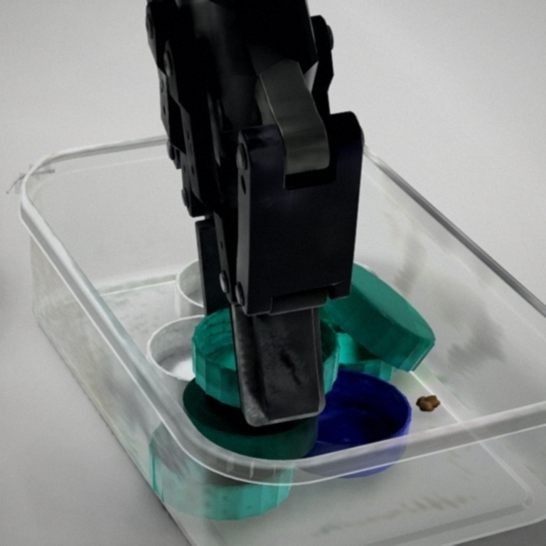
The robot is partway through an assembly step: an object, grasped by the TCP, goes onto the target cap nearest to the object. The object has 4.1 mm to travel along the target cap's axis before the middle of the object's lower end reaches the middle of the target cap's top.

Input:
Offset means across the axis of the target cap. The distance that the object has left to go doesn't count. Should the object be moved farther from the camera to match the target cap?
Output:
No
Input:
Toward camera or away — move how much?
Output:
5.1 mm toward the camera.
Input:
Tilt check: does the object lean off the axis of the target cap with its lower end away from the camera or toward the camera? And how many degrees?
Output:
toward, 1°
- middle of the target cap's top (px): (250, 397)
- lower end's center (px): (264, 375)
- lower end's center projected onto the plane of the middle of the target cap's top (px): (263, 388)
